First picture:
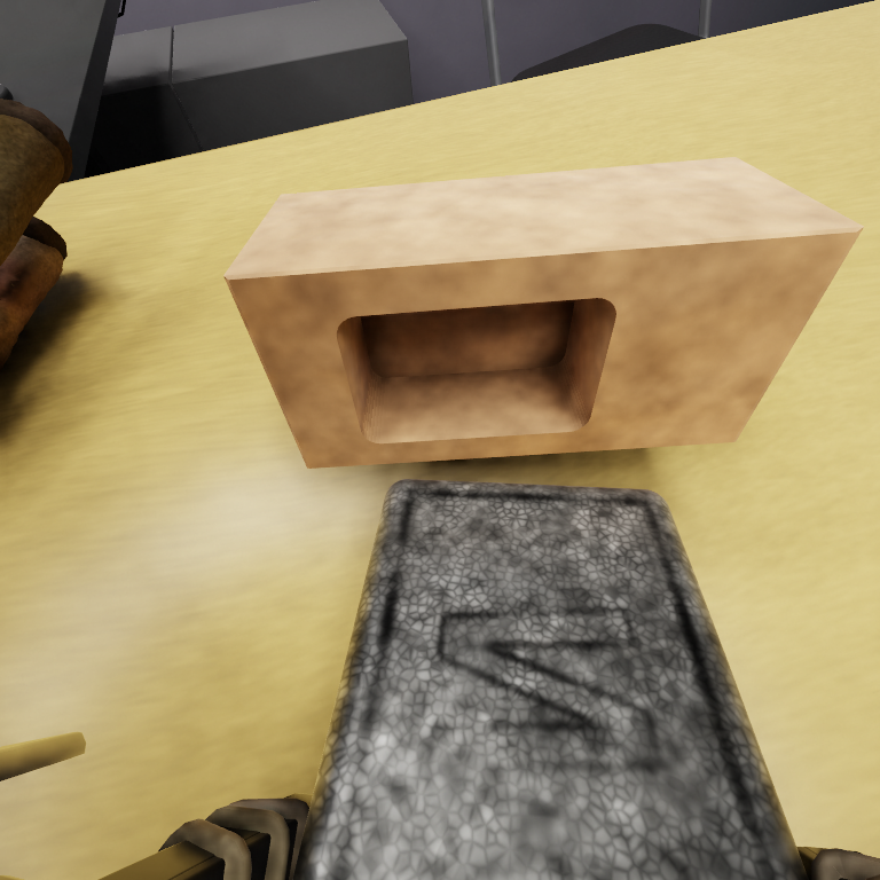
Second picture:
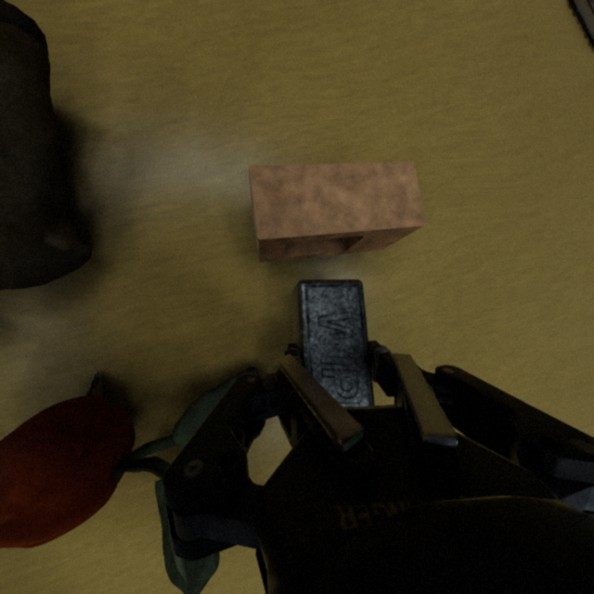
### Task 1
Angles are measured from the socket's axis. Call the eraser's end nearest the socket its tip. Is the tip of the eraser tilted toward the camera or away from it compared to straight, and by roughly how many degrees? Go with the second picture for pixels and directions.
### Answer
Away from the camera, 5°
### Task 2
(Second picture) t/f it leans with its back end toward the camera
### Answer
true
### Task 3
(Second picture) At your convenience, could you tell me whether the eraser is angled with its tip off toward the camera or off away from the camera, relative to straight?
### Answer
Away
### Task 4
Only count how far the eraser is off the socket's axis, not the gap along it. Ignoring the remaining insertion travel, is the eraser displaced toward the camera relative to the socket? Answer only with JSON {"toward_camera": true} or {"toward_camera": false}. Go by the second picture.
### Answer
{"toward_camera": false}
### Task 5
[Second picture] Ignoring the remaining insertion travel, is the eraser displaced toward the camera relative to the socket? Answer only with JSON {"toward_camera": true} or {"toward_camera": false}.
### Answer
{"toward_camera": false}
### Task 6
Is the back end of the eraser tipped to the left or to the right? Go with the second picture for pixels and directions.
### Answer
left
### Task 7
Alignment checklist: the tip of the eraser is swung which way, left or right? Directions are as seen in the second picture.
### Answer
right
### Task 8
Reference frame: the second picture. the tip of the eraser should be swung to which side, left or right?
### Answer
left
